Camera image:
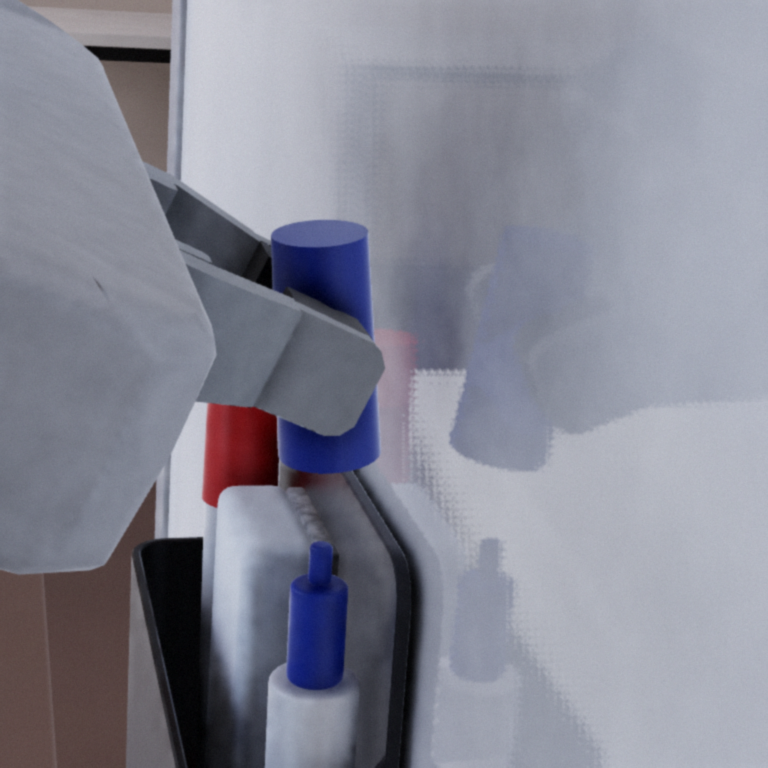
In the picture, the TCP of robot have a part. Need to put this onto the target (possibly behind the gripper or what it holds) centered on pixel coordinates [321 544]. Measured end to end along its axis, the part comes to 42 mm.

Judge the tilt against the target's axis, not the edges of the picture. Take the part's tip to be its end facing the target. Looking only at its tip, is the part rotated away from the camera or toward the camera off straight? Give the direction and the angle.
Away from the camera, 5°
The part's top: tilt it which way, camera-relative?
Away from the camera.
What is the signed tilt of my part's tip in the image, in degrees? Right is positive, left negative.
6°
